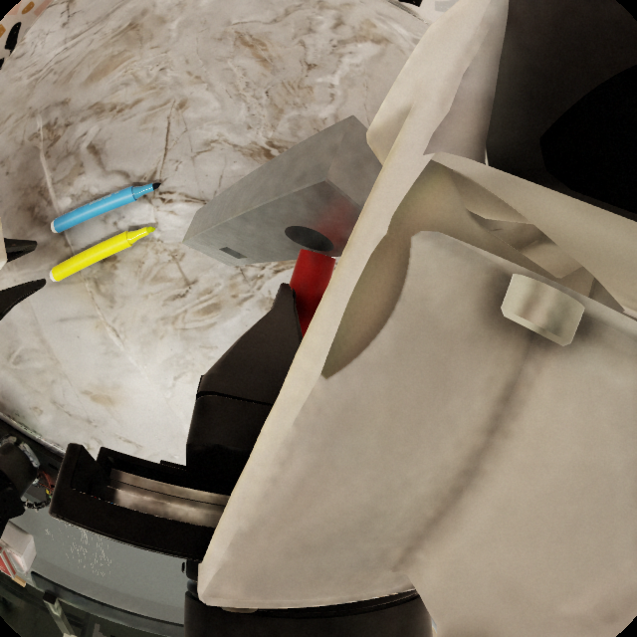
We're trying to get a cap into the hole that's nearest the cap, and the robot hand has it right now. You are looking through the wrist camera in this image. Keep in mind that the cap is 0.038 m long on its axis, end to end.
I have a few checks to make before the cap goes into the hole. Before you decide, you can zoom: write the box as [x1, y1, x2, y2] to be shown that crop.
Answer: [250, 160, 410, 320]
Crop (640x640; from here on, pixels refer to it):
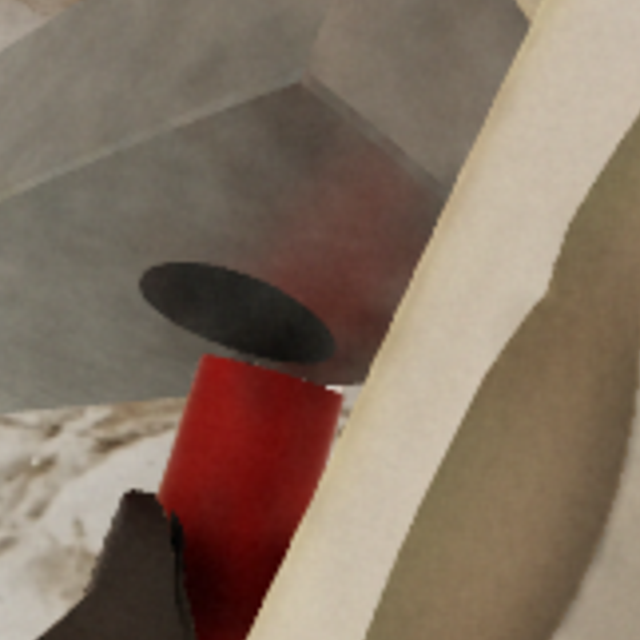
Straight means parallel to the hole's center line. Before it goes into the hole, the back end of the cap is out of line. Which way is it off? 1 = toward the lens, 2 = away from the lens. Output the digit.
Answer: 2
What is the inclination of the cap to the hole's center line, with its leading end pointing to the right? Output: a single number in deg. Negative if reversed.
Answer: -4
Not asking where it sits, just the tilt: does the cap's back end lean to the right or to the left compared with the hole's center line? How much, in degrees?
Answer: 4 degrees right
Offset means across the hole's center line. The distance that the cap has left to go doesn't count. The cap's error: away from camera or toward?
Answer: Away from the camera.
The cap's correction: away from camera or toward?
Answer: Toward the camera.
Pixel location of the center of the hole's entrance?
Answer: (236, 315)
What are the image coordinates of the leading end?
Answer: (273, 374)
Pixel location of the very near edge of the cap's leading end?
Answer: (278, 371)
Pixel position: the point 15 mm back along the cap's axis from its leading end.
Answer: (232, 513)
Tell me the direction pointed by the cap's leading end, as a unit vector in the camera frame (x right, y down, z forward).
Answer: [0.28, -0.95, -0.14]
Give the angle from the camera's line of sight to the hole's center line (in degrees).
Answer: 69
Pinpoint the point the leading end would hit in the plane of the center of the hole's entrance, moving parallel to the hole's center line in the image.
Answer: (283, 347)
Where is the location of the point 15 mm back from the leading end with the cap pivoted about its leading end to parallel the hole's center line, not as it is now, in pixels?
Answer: (224, 507)
